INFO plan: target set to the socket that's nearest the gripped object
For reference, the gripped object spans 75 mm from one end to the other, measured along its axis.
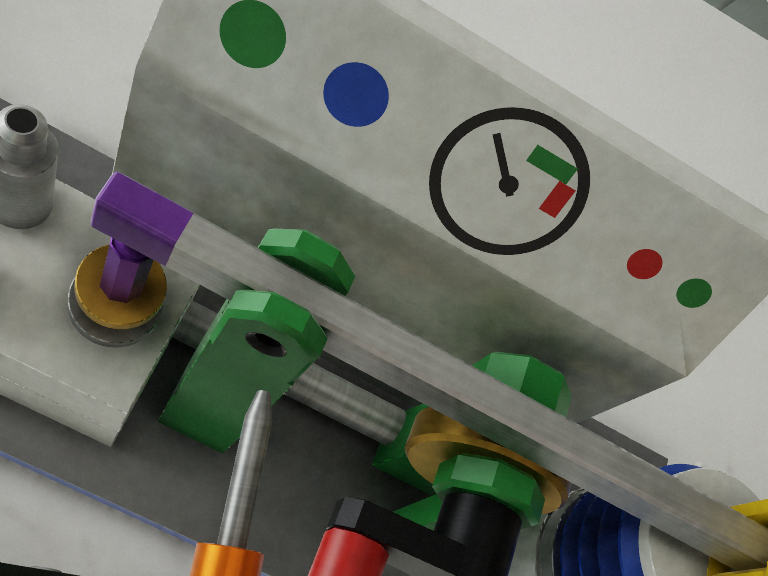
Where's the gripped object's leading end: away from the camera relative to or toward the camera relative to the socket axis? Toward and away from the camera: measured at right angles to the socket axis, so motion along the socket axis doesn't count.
toward
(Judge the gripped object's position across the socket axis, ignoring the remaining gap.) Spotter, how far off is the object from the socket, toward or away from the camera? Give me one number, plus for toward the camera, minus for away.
+9 mm
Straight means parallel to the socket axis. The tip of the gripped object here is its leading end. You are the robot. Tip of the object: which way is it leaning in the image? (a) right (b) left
b
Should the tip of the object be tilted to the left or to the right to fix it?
The tip should be tilted to the right.
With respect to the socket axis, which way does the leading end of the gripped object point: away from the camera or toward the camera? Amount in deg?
toward, 7°
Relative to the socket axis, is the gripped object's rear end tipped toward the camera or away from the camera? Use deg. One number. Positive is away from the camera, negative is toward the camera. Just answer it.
7
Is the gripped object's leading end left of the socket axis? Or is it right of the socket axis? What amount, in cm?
right, 0.4 cm
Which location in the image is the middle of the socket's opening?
(265,344)
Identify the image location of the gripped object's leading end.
(264,392)
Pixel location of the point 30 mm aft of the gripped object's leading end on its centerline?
(234,533)
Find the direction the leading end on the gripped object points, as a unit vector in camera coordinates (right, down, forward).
[0.15, -0.92, 0.37]
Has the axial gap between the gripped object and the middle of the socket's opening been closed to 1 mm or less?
no
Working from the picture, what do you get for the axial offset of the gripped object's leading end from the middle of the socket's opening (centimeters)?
1.4 cm
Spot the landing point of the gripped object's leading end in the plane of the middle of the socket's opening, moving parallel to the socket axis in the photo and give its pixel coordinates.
(289,339)
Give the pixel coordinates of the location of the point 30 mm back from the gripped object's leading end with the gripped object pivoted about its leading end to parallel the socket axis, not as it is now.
(202,520)
